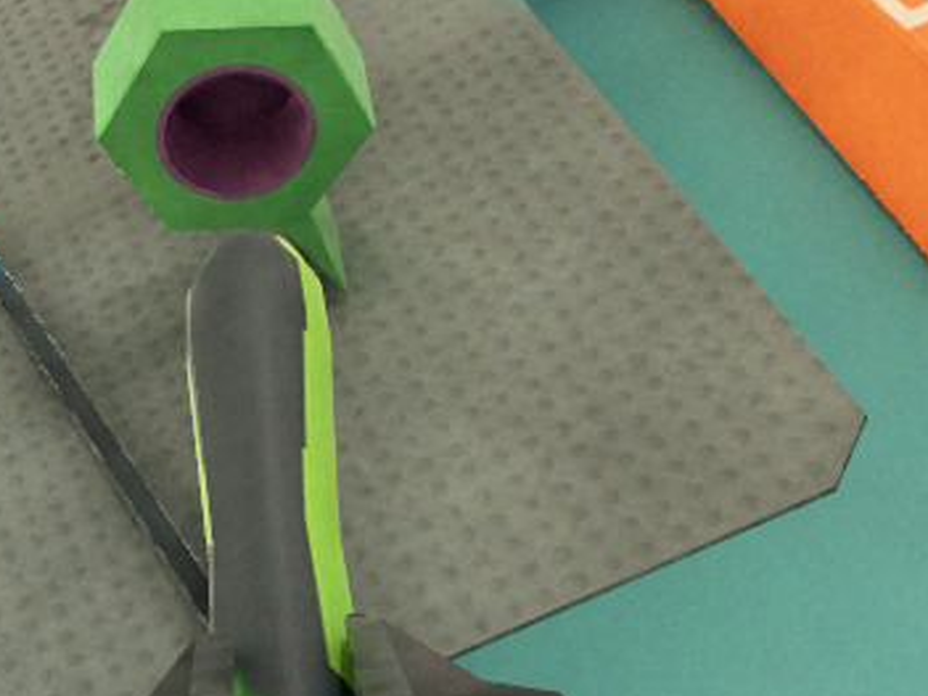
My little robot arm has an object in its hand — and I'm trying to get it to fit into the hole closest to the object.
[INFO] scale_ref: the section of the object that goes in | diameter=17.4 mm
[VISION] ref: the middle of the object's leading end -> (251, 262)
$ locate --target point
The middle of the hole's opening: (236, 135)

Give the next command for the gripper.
It's lined up and straight, so slide it straight in.

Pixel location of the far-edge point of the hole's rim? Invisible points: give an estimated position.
(242, 193)

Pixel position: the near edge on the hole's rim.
(229, 72)

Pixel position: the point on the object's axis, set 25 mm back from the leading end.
(265, 413)

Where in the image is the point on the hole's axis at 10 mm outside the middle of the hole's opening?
(241, 183)

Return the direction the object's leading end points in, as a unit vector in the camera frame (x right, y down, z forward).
[-0.05, -0.83, 0.55]

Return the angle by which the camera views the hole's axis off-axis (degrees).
38

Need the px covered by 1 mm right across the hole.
7.3

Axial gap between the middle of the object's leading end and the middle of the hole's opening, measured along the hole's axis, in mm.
25 mm

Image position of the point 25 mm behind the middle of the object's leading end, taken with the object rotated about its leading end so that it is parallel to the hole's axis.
(267, 410)

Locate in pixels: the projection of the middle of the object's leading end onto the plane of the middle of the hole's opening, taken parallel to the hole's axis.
(237, 134)
